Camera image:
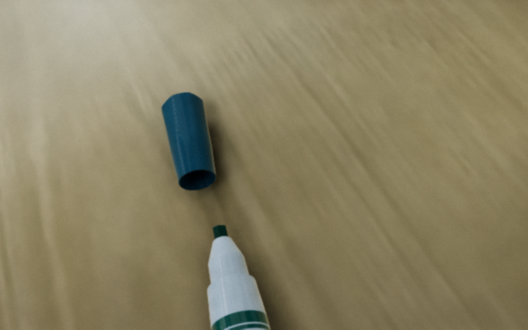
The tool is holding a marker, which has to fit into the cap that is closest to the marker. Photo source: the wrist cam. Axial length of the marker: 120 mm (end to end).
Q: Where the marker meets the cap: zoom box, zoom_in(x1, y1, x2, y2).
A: zoom_in(120, 110, 290, 280)
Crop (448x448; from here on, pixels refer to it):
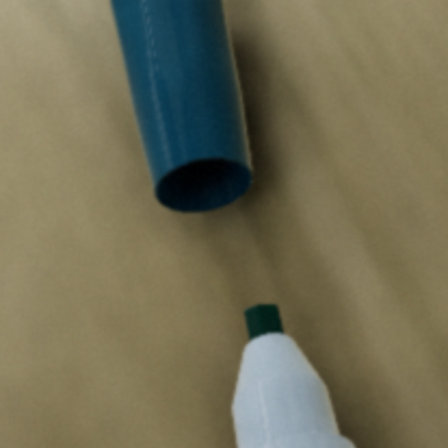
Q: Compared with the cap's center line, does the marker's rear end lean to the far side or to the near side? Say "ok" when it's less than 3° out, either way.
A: Near side
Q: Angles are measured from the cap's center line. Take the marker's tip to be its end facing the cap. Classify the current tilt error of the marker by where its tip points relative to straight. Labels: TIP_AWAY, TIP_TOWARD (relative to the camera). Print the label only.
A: TIP_AWAY
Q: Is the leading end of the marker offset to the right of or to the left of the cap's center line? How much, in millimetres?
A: 3.7 mm right
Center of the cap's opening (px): [204, 185]
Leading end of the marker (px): [256, 303]
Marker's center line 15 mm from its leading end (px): [276, 401]
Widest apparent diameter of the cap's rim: 94 px
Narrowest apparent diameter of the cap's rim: 50 px
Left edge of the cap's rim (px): [157, 195]
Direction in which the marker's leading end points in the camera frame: [-0.23, -0.74, 0.63]
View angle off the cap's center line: 58°
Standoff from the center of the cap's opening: 19.4 mm
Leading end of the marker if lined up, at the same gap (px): [228, 308]
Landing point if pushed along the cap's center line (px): [230, 181]
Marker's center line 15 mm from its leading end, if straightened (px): [278, 407]
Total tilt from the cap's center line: 7°
